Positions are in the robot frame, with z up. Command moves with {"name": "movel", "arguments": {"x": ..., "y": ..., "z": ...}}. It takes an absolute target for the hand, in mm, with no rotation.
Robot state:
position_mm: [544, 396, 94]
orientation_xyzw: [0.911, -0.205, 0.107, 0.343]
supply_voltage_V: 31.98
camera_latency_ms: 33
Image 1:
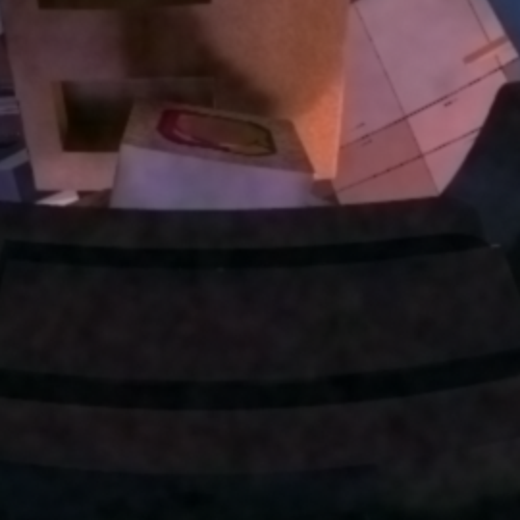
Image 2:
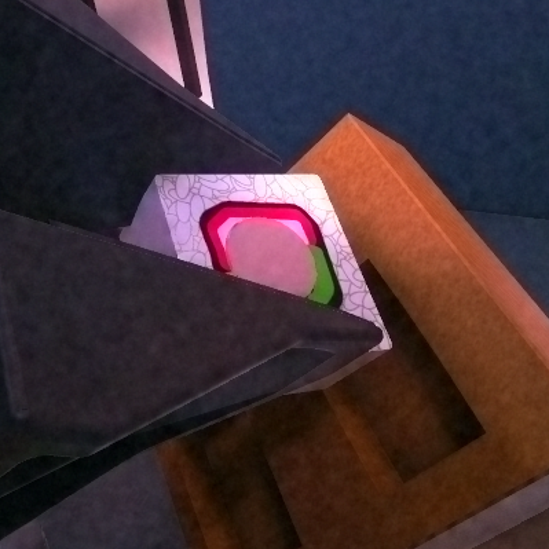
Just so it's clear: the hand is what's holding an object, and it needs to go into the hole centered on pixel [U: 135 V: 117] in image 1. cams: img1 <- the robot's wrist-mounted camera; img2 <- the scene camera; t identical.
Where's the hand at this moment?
[544, 396, 94]

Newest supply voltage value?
31.98 V

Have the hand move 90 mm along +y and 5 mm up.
{"name": "movel", "arguments": {"x": 544, "y": 486, "z": 99}}
